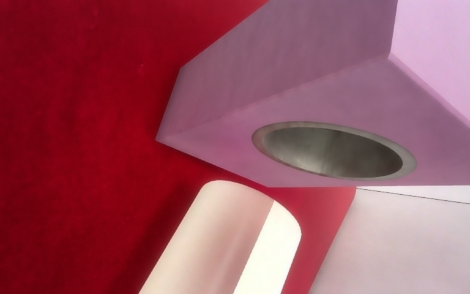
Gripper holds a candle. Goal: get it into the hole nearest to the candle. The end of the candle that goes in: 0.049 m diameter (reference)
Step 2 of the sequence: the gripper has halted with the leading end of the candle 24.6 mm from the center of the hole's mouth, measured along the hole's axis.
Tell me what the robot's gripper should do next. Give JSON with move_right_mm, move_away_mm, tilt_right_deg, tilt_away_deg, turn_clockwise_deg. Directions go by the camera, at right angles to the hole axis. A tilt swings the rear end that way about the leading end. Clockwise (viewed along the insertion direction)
{"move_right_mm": 25.6, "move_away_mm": -26.2, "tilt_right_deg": 10, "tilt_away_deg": 17, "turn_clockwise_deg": 0}
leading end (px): (250, 212)
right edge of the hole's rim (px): (398, 171)
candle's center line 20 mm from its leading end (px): (230, 252)
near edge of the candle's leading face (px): (254, 187)
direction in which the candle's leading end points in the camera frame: [0.43, -0.74, 0.51]
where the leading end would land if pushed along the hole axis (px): (263, 160)
